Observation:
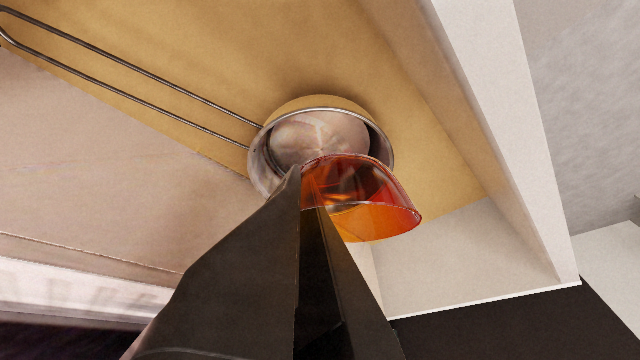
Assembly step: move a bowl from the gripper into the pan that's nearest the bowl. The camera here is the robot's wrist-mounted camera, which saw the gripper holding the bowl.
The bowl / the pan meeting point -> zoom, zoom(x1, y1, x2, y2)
zoom(180, 0, 540, 360)
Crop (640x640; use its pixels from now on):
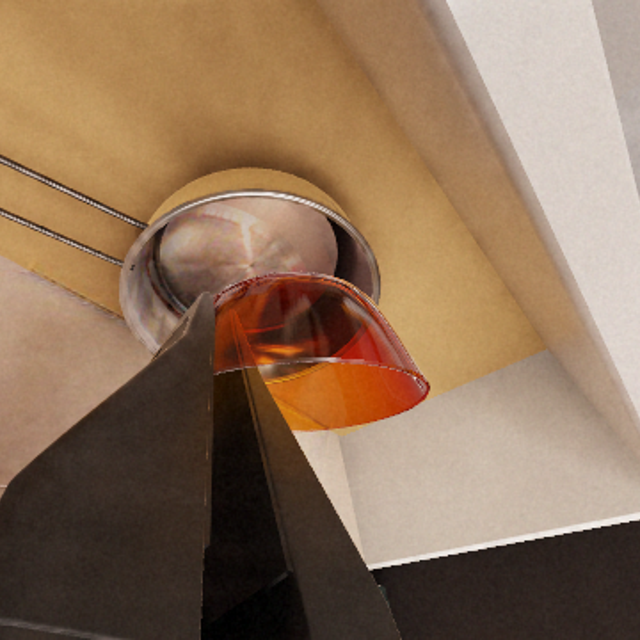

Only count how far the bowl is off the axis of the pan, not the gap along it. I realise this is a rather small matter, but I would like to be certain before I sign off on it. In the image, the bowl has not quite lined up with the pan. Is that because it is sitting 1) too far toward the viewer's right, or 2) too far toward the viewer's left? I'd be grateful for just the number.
1

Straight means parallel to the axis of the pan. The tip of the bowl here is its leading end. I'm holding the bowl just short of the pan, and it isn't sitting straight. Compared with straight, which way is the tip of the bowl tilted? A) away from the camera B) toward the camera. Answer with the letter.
B

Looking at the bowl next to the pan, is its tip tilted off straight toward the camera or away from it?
Its tip is tilted off toward the camera.

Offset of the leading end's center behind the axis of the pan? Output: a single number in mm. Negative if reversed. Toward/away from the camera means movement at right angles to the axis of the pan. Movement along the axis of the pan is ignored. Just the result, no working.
-9.4

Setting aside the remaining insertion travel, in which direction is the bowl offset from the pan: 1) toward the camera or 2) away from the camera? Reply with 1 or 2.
1

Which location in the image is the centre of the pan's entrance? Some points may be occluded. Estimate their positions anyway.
(250, 313)

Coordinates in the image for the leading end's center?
(282, 312)

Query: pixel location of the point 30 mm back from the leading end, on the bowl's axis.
(289, 396)

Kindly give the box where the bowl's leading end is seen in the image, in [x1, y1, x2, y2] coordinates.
[209, 267, 358, 343]

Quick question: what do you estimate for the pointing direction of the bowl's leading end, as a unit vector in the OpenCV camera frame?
[-0.02, -0.88, 0.48]

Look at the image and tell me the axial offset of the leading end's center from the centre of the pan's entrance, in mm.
10.3 mm

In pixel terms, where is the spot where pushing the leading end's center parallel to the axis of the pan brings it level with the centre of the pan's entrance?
(280, 293)

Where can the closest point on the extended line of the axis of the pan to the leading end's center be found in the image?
(251, 333)
